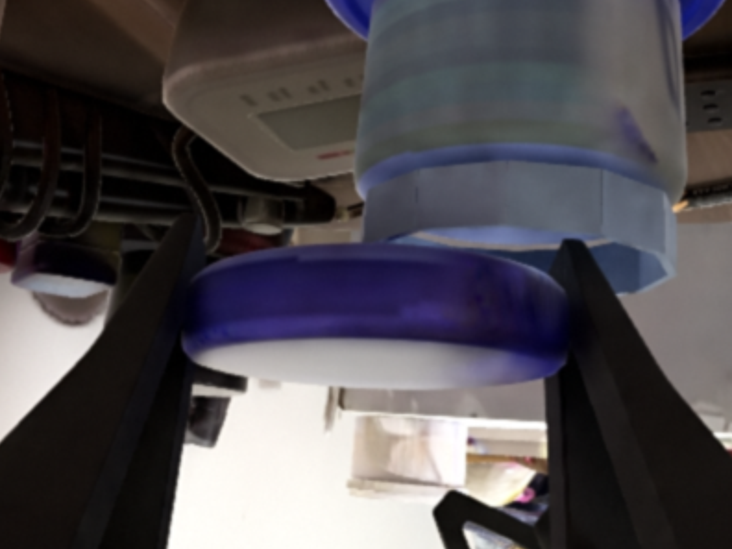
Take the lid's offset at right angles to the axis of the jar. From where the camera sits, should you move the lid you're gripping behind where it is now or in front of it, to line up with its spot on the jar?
Behind
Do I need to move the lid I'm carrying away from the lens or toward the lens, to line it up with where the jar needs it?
I need to move it away from the lens.
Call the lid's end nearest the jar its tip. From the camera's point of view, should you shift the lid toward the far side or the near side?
The far side
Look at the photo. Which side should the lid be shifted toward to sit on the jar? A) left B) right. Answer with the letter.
B
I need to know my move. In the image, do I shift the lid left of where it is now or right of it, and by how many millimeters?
Right of it, 21.4 mm
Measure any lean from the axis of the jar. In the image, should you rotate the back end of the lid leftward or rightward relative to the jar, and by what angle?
Leftward, 2°
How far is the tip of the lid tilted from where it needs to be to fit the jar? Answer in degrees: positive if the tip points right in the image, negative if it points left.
-2°
